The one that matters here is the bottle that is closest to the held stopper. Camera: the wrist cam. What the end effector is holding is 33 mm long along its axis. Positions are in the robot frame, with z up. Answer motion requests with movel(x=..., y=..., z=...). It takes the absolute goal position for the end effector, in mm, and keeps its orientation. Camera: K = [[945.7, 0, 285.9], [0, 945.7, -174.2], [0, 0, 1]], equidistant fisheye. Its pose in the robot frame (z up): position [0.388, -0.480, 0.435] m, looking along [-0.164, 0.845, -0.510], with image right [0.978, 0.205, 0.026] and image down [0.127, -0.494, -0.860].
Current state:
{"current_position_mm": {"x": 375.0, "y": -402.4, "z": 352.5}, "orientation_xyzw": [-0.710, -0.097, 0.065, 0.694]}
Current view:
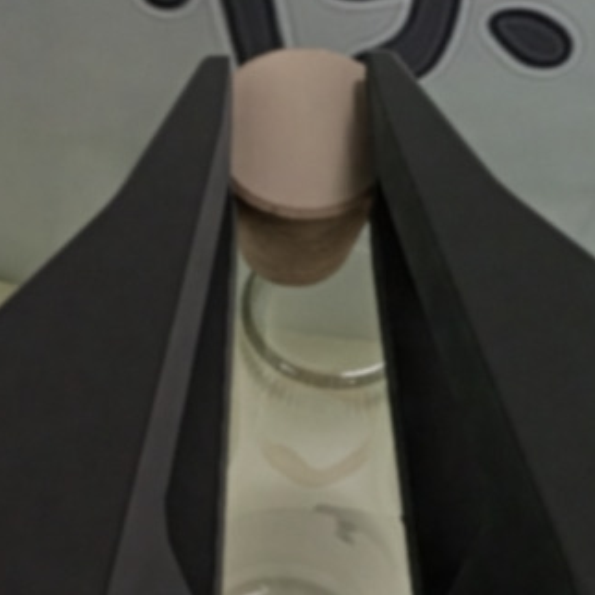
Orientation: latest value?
[-0.710, -0.097, 0.065, 0.694]

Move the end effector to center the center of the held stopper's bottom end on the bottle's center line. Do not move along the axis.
movel(x=382.6, y=-408.4, z=352.5)
